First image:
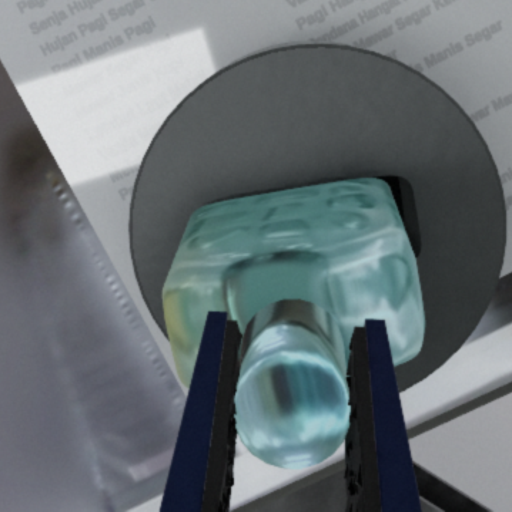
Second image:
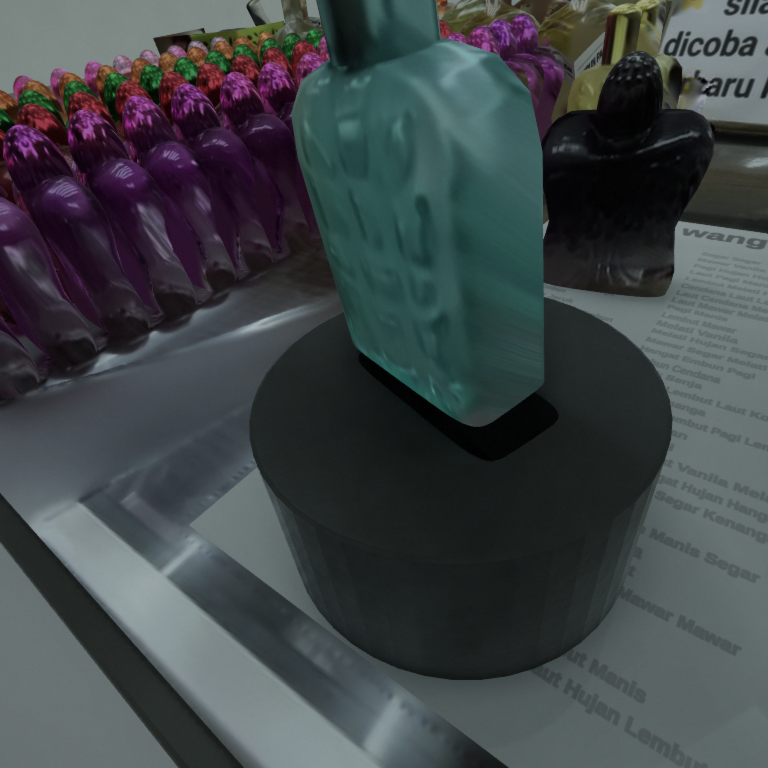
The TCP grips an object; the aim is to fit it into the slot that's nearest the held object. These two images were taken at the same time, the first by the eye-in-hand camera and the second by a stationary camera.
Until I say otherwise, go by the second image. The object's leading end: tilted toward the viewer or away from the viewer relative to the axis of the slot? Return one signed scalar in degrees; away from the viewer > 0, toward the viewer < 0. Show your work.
If it were straight, the object would be seen about 53° from end-on
It's seen about 52° from end-on
Its tail end leans 53 - 52 = 1° toward the viewer, so its leading end points away from the viewer
Answer: 1

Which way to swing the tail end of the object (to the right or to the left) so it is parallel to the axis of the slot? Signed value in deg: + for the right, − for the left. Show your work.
Leading end at [439, 361]
50 mm back along its center line: [409, 190]
If it were straight, that would be at [429, 185]
The difference has a component of 19.9 px to the left
At about 4.42 px/mm, that's 19.9 / 4.42 = 4.5 mm
Its tail end leans asin(4.5 / 50) = 5° that way, so its leading end points to the right
Answer: 5

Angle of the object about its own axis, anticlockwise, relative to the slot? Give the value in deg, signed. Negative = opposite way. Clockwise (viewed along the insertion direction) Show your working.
Across its leading end, its midline runs from [401, 385] to [474, 339]
Matched to the slot, that would run from [401, 384] to [474, 339]
So it's rolled about 0°
Answer: 0

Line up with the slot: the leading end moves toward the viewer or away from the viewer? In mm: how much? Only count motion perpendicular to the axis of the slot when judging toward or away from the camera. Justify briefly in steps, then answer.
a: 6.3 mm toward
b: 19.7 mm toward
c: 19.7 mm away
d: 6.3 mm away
The second image: leading end at [439, 361], slot at [448, 382]
The first image: leading end at [294, 232], slot at [316, 233]
Let g be the gap along the axis, d the offset away from the second image's camera, and s the offset to the right in the second image
s ≈ -2.3 mm
In the second image it looks 6.2 mm out along the axis: 0.78 g + 0.63 d + 0.01 s = 6.2
In the first image it looks -6.4 mm across the axis (right is positive): -0.79 d + 0.62 s = -6.4
Solving: g = 2.9 mm, d = 6.3 mm
Answer: a
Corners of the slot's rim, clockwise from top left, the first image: [208, 204], [410, 170], [424, 263], [225, 295]
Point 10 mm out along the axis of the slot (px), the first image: [317, 241]
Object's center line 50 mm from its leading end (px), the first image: [293, 297]
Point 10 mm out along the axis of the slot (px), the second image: [447, 353]
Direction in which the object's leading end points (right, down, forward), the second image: [0.20, 0.75, 0.63]
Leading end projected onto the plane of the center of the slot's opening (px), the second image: [439, 369]
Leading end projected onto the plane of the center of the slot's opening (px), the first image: [294, 230]
